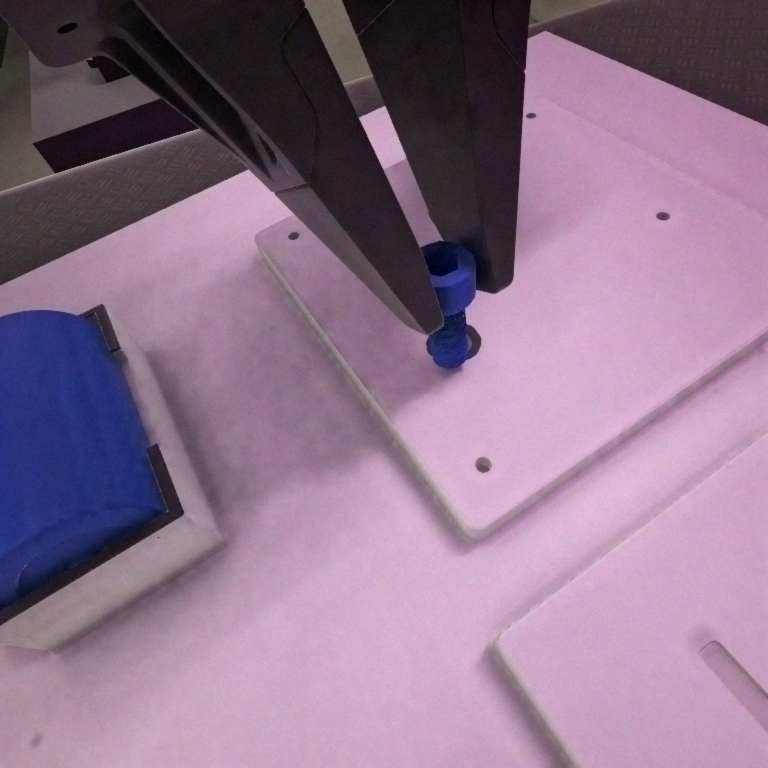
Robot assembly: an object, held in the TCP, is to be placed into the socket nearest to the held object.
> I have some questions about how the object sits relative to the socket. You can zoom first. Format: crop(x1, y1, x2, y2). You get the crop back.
crop(380, 240, 580, 440)
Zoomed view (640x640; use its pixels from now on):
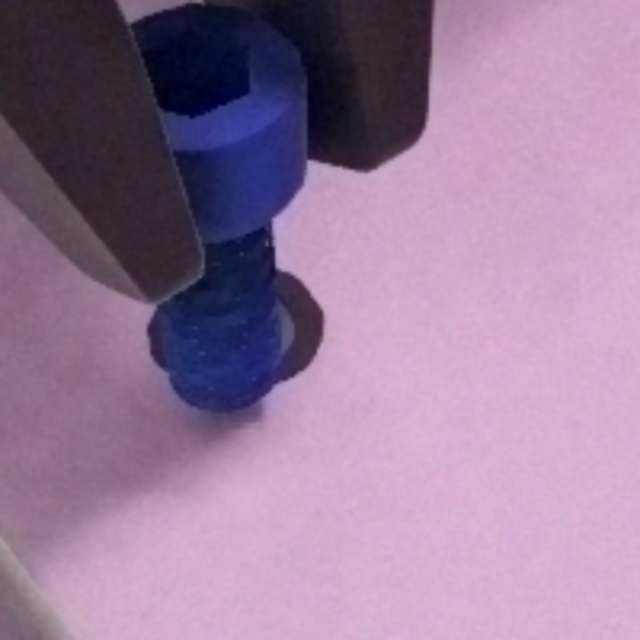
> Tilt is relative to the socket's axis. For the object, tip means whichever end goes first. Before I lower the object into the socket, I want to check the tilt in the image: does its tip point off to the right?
Yes
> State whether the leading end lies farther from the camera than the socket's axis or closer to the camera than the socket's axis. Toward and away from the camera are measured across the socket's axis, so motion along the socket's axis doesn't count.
Closer
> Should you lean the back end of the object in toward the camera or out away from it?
toward
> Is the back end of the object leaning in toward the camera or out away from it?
away
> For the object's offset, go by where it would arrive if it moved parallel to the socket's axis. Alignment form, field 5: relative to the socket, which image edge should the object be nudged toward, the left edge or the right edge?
Right edge
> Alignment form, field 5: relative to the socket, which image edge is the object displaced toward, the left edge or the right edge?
Left edge
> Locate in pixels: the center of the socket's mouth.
(235, 326)
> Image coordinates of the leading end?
(225, 371)
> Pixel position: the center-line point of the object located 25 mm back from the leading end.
(204, 110)
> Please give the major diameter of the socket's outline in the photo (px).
119 px
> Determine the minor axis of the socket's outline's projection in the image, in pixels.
93 px
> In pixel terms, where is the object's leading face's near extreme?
(226, 417)
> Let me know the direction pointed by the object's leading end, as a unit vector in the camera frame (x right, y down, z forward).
[0.16, 0.58, 0.80]
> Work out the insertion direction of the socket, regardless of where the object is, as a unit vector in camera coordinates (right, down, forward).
[0.13, 0.54, 0.83]
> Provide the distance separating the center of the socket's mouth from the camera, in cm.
12.0 cm
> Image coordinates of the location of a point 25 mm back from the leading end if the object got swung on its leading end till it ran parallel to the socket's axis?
(216, 123)
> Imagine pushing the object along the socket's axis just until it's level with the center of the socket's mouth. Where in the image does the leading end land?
(225, 379)
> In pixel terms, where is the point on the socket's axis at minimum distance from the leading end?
(234, 317)
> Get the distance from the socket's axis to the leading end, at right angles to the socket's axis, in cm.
0.5 cm
